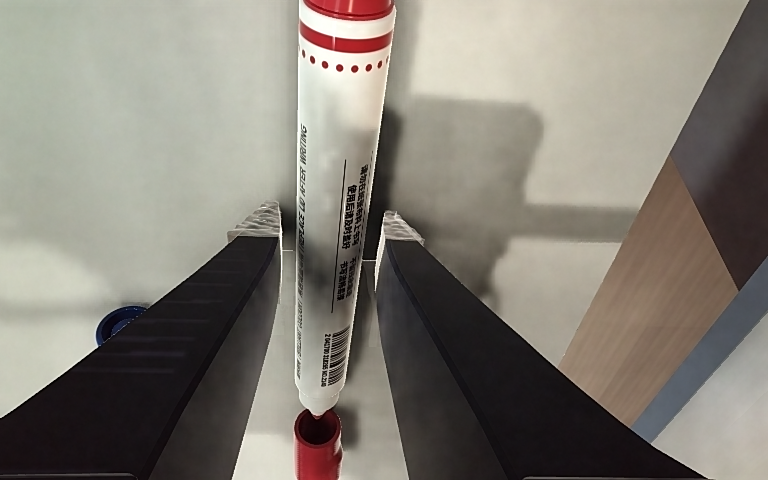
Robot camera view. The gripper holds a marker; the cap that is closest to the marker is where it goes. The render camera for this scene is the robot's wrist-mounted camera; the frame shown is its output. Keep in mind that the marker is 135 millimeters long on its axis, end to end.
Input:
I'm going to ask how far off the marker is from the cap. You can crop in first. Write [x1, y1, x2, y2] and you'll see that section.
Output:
[260, 360, 380, 480]
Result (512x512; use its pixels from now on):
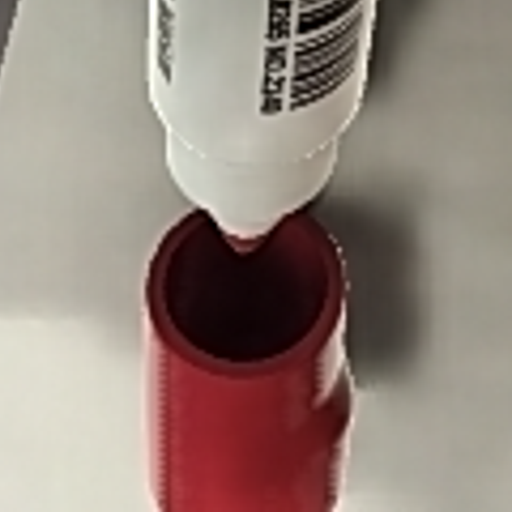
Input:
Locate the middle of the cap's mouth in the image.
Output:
(246, 283)
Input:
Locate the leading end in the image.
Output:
(244, 245)
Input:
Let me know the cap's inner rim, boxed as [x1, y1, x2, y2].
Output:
[164, 210, 327, 361]
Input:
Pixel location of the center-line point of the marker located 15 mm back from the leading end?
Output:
(252, 139)
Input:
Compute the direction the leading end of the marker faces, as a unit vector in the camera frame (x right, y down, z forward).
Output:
[-0.12, 0.72, 0.68]
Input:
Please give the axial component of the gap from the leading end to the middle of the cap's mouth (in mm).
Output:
1.7
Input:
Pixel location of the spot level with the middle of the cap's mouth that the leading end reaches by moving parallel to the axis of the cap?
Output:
(243, 256)
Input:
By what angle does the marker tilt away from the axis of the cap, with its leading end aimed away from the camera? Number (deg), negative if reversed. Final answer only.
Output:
1
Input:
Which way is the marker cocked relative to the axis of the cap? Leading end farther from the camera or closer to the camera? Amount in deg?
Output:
1 degree farther
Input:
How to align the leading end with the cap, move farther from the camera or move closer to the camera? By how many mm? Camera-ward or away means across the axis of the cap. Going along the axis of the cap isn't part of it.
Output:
2.2 mm closer
